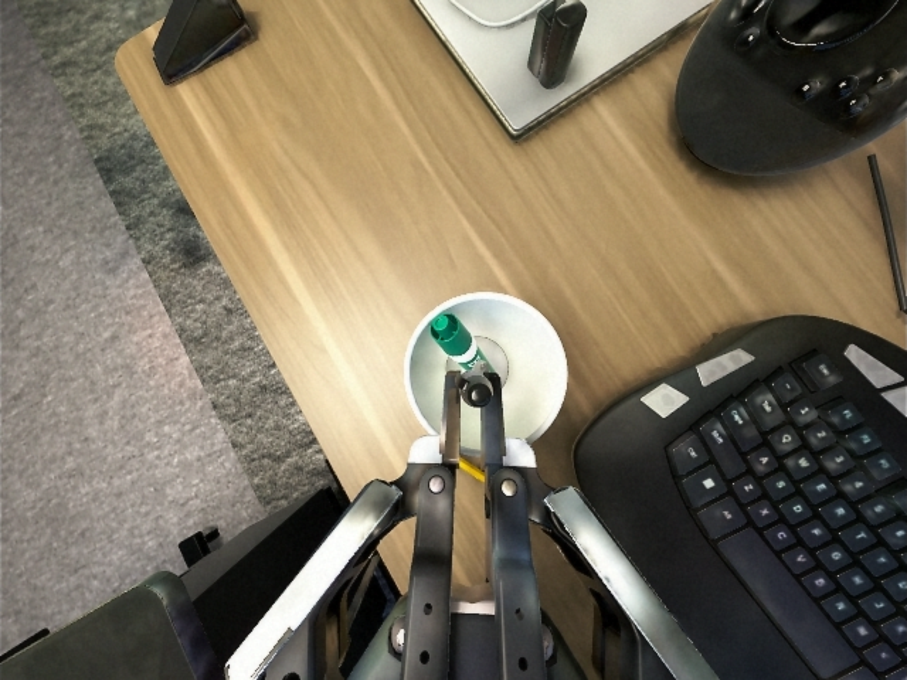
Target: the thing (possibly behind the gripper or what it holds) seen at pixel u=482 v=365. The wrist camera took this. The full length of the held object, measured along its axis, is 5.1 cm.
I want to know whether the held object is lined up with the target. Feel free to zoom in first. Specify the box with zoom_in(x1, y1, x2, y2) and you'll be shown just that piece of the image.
zoom_in(370, 300, 520, 450)
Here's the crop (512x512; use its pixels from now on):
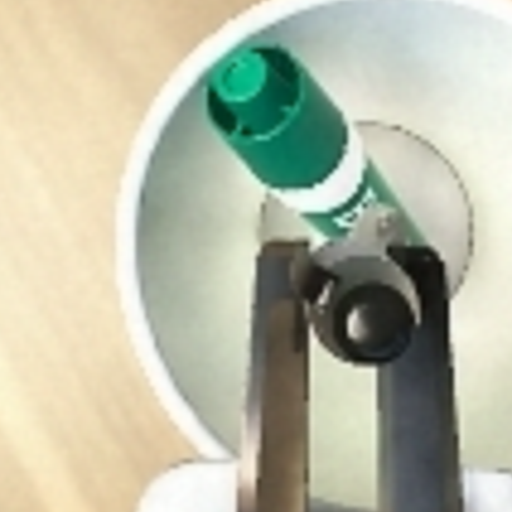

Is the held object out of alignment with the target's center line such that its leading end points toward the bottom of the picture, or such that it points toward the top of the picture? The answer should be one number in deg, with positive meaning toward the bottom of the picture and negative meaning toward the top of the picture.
1

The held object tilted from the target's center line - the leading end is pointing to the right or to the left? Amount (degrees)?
Left, 2°

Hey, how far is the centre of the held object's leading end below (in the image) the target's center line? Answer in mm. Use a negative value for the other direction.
7.7

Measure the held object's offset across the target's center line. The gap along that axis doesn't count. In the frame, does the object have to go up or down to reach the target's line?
It has to go up in the frame.

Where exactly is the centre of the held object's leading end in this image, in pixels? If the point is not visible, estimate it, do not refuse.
(345, 282)

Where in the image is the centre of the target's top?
(385, 222)

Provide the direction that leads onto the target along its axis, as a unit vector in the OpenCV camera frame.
[0.05, 0.07, 1.00]

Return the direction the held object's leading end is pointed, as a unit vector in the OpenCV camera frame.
[0.02, 0.08, 1.00]

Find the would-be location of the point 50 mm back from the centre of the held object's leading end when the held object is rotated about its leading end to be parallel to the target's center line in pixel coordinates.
(352, 330)

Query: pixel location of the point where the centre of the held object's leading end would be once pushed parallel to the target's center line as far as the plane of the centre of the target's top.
(343, 270)
